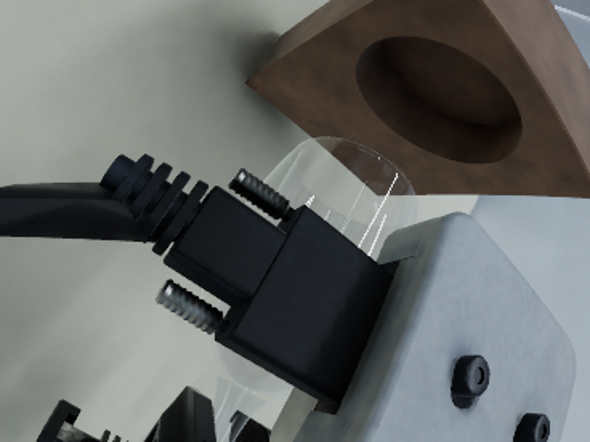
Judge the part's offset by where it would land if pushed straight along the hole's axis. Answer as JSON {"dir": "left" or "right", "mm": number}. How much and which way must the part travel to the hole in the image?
{"dir": "right", "mm": 13}
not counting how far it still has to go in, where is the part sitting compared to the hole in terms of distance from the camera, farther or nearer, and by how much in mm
farther, 32 mm
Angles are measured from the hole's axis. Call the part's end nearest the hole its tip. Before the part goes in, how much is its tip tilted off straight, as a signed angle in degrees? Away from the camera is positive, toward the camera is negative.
+10°
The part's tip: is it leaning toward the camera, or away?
away
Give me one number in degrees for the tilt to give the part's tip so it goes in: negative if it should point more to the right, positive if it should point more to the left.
-2°
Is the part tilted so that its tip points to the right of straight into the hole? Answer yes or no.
no
